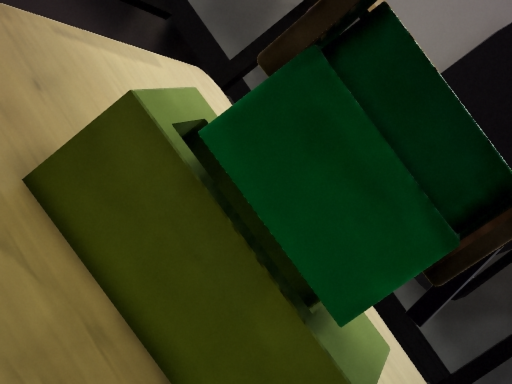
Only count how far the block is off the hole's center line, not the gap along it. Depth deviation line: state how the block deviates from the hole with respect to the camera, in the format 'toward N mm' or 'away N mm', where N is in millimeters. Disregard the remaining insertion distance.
toward 16.2 mm
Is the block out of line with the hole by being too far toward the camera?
Yes
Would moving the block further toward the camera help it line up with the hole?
No
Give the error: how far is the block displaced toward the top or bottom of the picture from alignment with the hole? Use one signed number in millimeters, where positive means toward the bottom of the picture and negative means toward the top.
+6.1 mm
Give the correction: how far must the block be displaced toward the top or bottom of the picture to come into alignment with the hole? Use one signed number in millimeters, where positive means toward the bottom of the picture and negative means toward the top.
-6.1 mm
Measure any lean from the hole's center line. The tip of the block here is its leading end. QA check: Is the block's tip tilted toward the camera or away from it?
The tip is tilted 2° toward the camera.
